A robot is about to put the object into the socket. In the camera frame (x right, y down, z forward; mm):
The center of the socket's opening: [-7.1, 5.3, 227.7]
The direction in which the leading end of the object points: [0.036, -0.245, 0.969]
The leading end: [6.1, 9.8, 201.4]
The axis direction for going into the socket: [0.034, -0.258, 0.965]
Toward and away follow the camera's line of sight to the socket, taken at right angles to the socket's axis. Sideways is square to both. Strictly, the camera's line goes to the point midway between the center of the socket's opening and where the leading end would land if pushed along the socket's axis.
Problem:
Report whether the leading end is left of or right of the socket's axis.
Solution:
right
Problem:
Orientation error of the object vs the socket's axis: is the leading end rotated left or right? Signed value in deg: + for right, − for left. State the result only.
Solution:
0
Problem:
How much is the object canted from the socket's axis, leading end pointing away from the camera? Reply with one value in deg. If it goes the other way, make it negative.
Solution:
1
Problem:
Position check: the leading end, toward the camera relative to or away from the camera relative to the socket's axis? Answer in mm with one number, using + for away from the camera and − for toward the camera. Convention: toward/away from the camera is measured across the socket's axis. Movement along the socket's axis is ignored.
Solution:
-4
